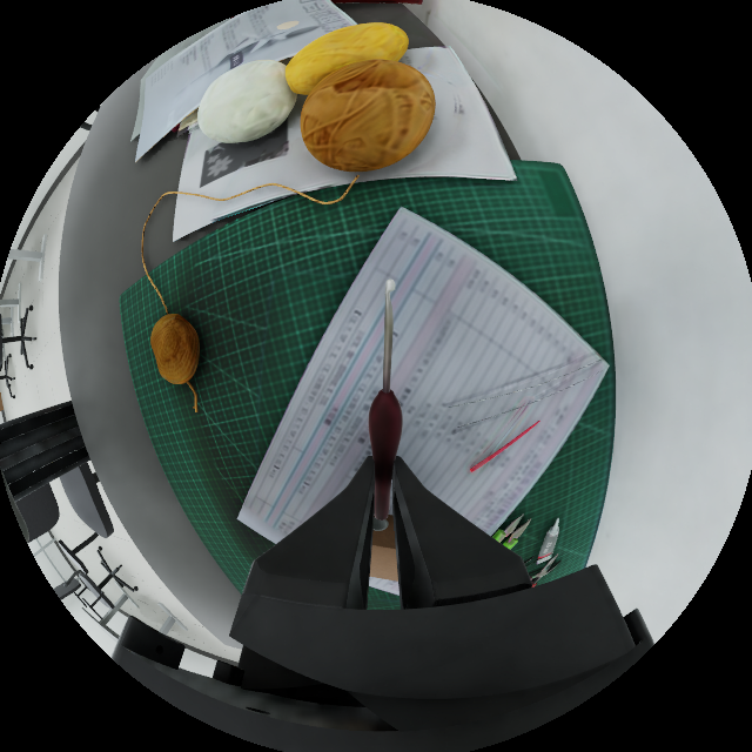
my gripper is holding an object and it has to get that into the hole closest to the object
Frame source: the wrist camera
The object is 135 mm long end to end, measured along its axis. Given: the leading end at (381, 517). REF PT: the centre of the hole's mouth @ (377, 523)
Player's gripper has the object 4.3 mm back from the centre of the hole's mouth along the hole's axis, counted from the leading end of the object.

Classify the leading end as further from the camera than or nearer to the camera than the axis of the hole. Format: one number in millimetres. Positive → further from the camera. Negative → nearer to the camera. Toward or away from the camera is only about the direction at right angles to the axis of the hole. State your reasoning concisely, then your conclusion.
Leading end at (381, 517), hole at (377, 523)
Gap along the axis ≈ 4.3 mm
Pushed straight in, it lands at (381, 521)
Its miss has a component of 2.9 px further from the camera
Scale that way ≈ 1.33 px/mm
Offset = 2.9 / 1.33 = 2.2 mm
Answer: 2.2

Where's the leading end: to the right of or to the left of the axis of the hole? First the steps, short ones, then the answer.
Leading end at (381, 517), hole at (377, 523)
Gap along the axis ≈ 4.3 mm
Pushed straight in, it lands at (381, 521)
Its miss has a component of 3.2 px to the right
Scale that way ≈ 1.66 px/mm
Offset = 3.2 / 1.66 = 1.9 mm
Answer: right

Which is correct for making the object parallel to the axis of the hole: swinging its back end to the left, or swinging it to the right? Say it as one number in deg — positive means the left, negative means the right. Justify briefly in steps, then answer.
Leading end at (381, 517)
50 mm back along its center line: (383, 475)
If it were straight, that would be at (382, 458)
The difference has a component of 0.7 px to the right
At about 2.19 px/mm, that's 0.7 / 2.19 = 0.3 mm
Its back end leans asin(0.3 / 50) = 0° that way
Answer: 0

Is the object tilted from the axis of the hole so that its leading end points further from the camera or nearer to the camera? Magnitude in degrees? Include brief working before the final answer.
Leading end at (381, 517)
50 mm back along its center line: (383, 475)
If it were straight, that would be at (382, 458)
The difference has a component of 16.0 px nearer to the camera
At about 1.52 px/mm, that's 16.0 / 1.52 = 10.5 mm
Its back end leans asin(10.5 / 50) = 12° that way, so its leading end points further from the camera
Answer: further, 12°

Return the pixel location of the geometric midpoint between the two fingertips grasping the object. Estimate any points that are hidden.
(383, 466)

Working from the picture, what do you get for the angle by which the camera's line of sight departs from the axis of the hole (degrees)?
33°
